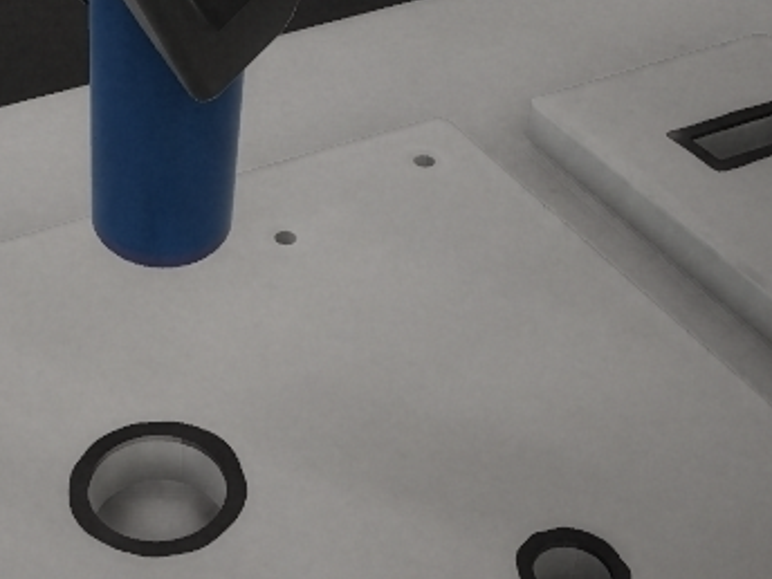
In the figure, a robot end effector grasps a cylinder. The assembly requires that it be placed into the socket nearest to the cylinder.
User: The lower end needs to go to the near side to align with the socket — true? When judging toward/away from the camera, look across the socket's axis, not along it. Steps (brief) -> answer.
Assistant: Lower end at (161, 217), socket at (157, 486)
Gap along the axis ≈ 35.9 mm
Pushed straight in, it lands at (169, 443)
Its miss has a component of 42.3 px to the far side
Scale that way ≈ 5.97 px/mm
Offset = 42.3 / 5.97 = 7.1 mm
=> Yes

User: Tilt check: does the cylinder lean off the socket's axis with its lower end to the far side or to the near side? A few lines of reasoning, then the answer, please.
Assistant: Lower end at (161, 217)
20 mm back along its center line: (166, 88)
If it were straight, that would be at (156, 68)
The difference has a component of 17.9 px to the near side
At about 4.95 px/mm, that's 17.9 / 4.95 = 3.6 mm
Its rear end leans asin(3.6 / 20) = 10° that way, so its lower end points to the far side
=> Far side

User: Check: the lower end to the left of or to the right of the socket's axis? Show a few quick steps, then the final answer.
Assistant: Lower end at (161, 217), socket at (157, 486)
Gap along the axis ≈ 35.9 mm
Pushed straight in, it lands at (169, 443)
Its miss has a component of 13.5 px right
Scale that way ≈ 8.0 px/mm
Offset = 13.5 / 8.0 = 1.7 mm
=> Right
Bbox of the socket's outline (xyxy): [87, 436, 226, 541]
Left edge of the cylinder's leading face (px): (91, 217)
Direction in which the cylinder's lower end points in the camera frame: [0.00, 0.74, 0.67]
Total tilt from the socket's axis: 11°
